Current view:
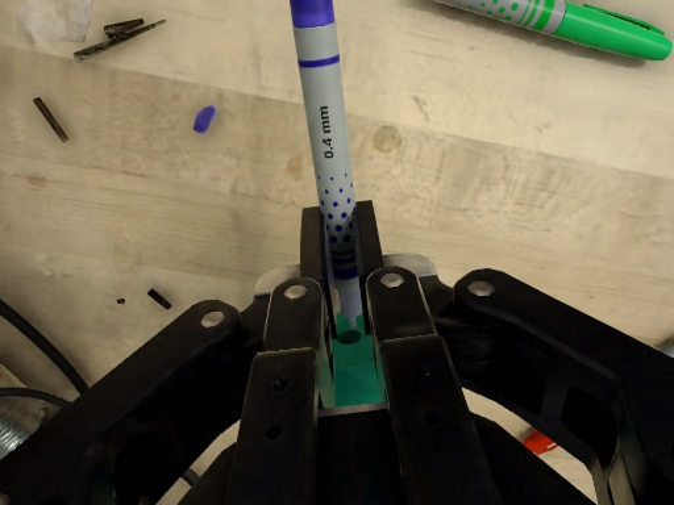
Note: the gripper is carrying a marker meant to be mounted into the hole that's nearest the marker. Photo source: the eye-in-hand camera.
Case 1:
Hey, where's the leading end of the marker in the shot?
x=353, y=327
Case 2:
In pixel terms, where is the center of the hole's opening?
x=349, y=336
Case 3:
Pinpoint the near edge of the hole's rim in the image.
x=349, y=344
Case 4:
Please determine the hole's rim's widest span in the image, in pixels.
25
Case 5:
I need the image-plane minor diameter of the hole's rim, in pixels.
14
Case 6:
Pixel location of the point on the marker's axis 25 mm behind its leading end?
x=346, y=271
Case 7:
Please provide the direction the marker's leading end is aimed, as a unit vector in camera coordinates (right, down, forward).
[0.11, 0.83, 0.54]
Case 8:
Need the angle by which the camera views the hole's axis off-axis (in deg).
55
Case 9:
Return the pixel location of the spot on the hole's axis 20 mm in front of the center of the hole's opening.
x=343, y=288
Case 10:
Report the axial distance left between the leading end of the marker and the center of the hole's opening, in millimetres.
4
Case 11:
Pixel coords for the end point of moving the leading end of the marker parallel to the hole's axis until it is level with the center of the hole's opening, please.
x=354, y=336
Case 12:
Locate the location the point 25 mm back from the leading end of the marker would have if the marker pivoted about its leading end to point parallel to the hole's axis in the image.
x=347, y=265
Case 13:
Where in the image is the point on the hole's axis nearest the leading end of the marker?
x=348, y=328
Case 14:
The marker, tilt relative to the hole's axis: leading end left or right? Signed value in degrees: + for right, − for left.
1
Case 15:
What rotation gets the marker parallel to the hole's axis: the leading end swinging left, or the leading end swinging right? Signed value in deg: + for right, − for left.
-1
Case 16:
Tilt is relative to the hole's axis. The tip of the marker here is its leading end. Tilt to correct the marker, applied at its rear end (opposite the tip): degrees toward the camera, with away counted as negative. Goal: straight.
-8°
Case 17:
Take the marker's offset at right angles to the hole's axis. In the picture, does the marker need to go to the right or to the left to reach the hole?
It needs to go to the left.
